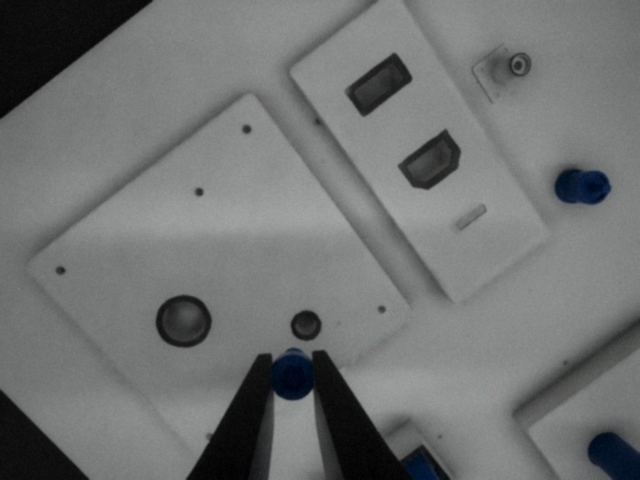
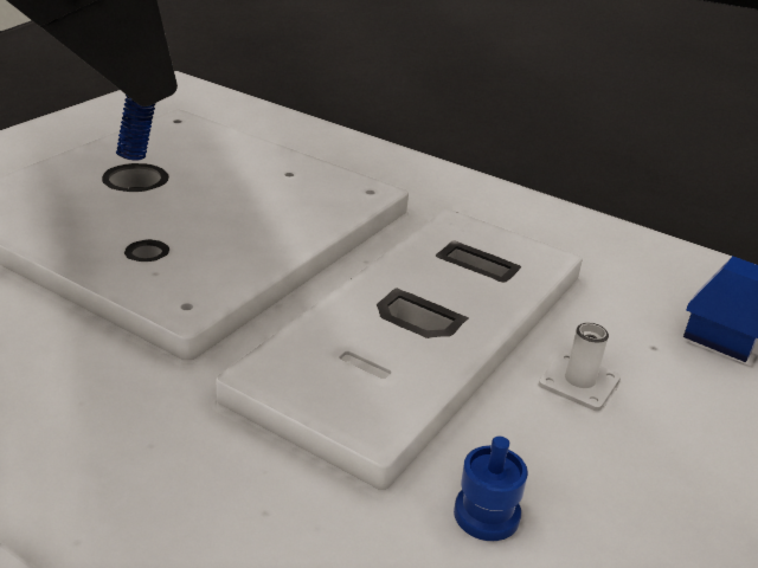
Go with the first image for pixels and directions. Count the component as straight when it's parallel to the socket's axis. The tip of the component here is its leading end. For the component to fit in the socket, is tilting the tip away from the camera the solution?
No
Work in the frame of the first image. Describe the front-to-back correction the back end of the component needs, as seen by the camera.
Leaning away from the camera
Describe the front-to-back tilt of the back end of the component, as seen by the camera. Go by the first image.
Leaning toward the camera
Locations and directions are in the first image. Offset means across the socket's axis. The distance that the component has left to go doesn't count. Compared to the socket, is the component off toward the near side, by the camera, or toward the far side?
Toward the far side, 1.4 mm.
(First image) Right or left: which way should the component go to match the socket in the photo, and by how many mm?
Right, 6.0 mm
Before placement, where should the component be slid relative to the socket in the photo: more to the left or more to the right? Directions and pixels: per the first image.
It should be slid more to the right.
